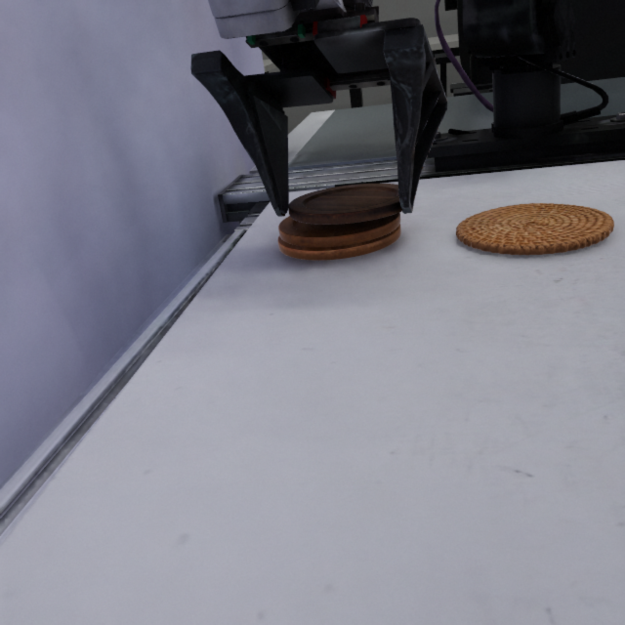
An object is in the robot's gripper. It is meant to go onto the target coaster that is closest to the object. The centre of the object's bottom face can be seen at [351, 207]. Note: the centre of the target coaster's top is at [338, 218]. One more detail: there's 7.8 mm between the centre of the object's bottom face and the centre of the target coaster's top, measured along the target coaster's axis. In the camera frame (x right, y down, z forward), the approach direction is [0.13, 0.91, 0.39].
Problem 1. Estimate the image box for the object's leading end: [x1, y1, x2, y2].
[289, 192, 413, 225]
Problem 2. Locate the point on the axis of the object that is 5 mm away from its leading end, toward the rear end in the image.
[350, 200]
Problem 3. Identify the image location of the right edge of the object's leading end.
[413, 200]
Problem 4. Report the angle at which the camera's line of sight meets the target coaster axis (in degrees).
75
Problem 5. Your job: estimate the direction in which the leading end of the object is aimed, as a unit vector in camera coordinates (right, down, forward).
[0.12, 0.92, 0.37]
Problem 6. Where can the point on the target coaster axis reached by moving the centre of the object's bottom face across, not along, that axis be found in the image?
[337, 207]
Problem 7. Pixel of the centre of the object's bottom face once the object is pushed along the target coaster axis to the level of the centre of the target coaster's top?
[352, 217]
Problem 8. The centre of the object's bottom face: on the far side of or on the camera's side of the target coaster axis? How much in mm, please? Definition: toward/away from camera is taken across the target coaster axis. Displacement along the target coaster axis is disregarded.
Can't tell exactly from this view: somewhere between 11 mm to the camera's side and 1 mm to the far side. I'd look again from closer, or from another side.
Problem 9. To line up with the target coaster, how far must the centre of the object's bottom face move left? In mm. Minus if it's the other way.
10
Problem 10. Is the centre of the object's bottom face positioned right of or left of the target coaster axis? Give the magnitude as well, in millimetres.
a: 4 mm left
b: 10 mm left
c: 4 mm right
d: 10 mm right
d
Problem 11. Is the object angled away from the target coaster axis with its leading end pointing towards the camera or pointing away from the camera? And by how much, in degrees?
1 degree towards
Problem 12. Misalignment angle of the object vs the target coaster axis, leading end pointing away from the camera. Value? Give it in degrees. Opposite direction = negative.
-1
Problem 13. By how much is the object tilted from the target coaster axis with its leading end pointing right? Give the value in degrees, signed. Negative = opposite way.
0
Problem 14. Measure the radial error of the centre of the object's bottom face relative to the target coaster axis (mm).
11
